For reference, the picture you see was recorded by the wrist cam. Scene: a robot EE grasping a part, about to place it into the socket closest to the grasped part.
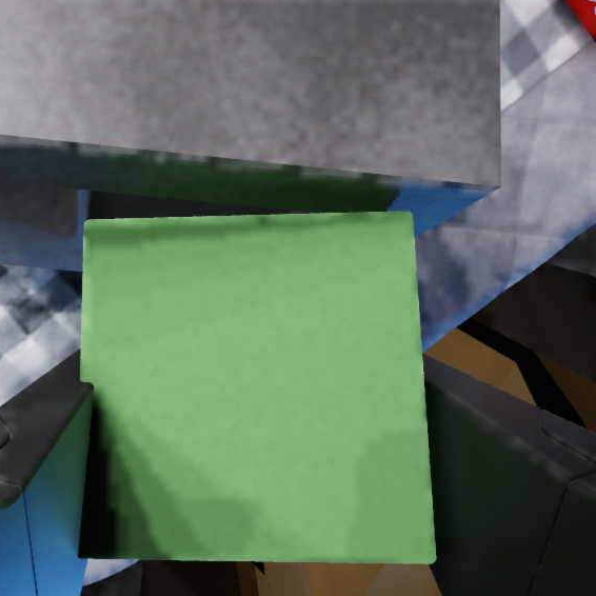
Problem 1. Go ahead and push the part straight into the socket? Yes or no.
No. Tilt the part's rear end 5° left, pivoting on its leading end. Twist it 8° clockwise, as seen from its rear end. Shift the part 10 mm left and 10 mm farther from the camera. Then slide it straight in.
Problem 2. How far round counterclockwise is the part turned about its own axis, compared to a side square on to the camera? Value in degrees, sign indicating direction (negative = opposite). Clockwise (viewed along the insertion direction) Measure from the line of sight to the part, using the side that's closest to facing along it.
-1
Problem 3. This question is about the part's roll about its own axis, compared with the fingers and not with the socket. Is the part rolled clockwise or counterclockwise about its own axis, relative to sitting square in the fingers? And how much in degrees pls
counterclockwise, 6°
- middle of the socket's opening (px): [193, 241]
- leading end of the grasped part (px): [242, 253]
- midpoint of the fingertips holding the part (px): [231, 363]
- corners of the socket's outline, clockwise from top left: [50, 186], [356, 216], [286, 276], [83, 257]
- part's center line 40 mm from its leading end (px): [247, 468]
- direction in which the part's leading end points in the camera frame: [-0.01, -0.99, 0.16]
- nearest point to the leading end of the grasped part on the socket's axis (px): [192, 261]
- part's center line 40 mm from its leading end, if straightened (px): [228, 467]
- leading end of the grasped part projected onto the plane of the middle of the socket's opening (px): [244, 231]
